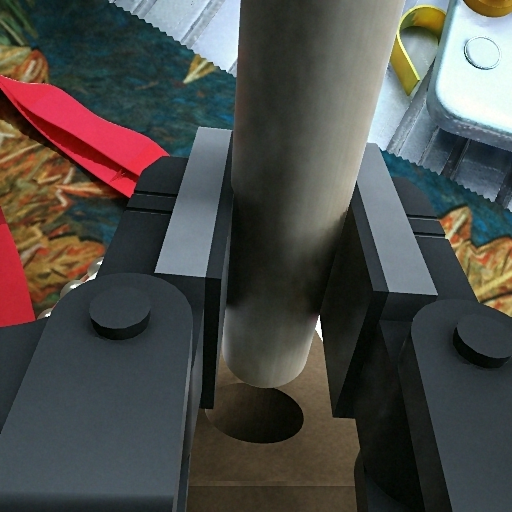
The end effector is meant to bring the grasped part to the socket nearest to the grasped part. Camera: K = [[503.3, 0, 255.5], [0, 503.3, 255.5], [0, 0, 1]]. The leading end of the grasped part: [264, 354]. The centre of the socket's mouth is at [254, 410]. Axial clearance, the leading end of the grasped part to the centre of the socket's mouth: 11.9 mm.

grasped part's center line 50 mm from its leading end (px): [307, 86]
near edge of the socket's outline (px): [249, 442]
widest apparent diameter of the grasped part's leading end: 84 px
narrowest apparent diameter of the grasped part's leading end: 69 px
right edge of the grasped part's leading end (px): [305, 361]
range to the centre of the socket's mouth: 9.8 cm
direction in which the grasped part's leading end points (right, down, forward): [-0.09, 0.73, 0.68]
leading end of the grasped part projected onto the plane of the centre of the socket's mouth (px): [254, 411]
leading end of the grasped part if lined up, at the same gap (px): [263, 353]
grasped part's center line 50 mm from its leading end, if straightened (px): [311, 57]
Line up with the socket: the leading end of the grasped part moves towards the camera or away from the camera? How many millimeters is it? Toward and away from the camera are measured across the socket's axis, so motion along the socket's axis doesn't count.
away, 0.4 mm
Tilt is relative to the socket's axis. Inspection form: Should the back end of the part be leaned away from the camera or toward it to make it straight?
The back end should be leaned 26° away from the camera.
